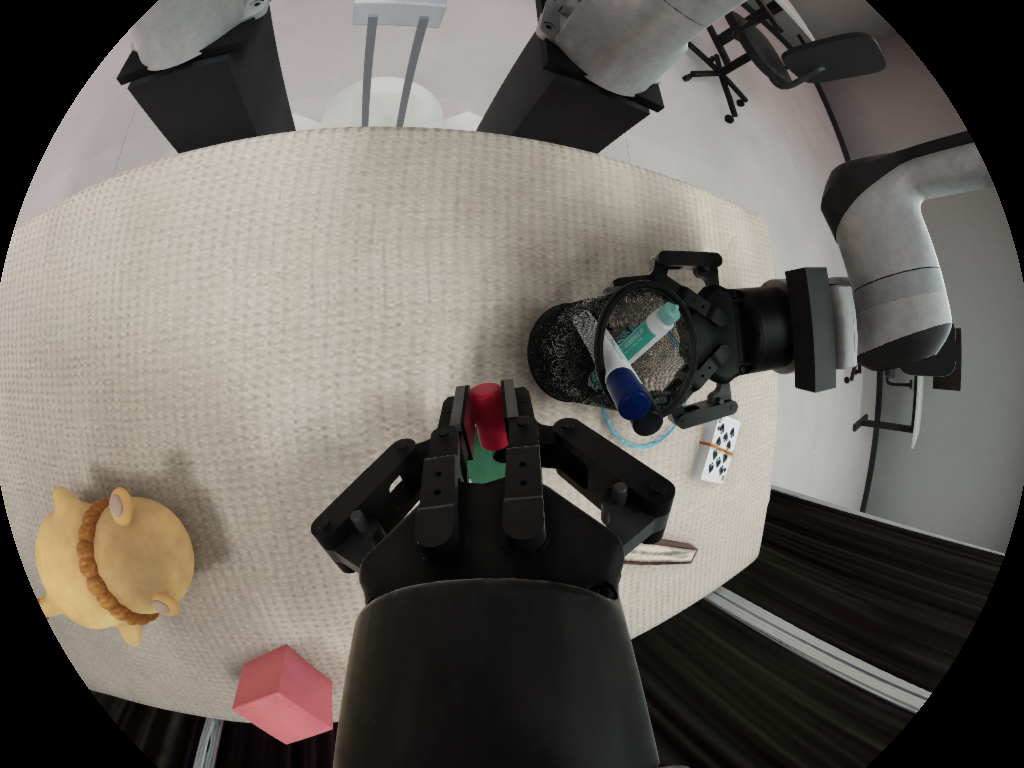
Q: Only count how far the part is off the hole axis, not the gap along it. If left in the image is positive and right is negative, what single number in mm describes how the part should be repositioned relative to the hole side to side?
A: -4 mm

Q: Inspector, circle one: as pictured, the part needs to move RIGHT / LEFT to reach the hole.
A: Right

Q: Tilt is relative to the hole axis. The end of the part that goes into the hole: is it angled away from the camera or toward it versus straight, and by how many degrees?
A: Toward the camera, 35°
